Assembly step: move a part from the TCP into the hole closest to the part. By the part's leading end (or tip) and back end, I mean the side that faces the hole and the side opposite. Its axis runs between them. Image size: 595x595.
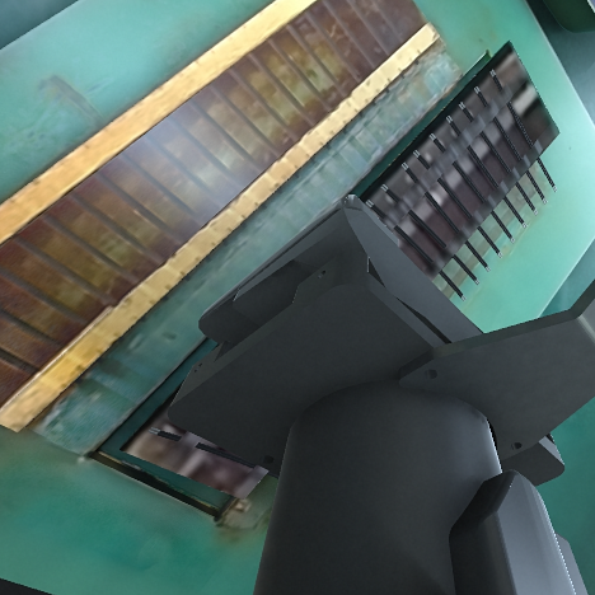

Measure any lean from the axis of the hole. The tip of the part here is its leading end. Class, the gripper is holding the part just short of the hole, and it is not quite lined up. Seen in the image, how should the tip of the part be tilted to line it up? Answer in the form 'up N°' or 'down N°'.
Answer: down 7°
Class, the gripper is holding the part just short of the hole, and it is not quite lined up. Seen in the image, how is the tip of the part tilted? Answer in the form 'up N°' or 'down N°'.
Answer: up 7°
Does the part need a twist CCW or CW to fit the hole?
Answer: It needs a 2° twist CW.
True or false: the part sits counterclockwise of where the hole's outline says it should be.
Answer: True.
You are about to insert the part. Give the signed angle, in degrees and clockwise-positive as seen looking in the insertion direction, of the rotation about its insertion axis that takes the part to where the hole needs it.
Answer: +2°
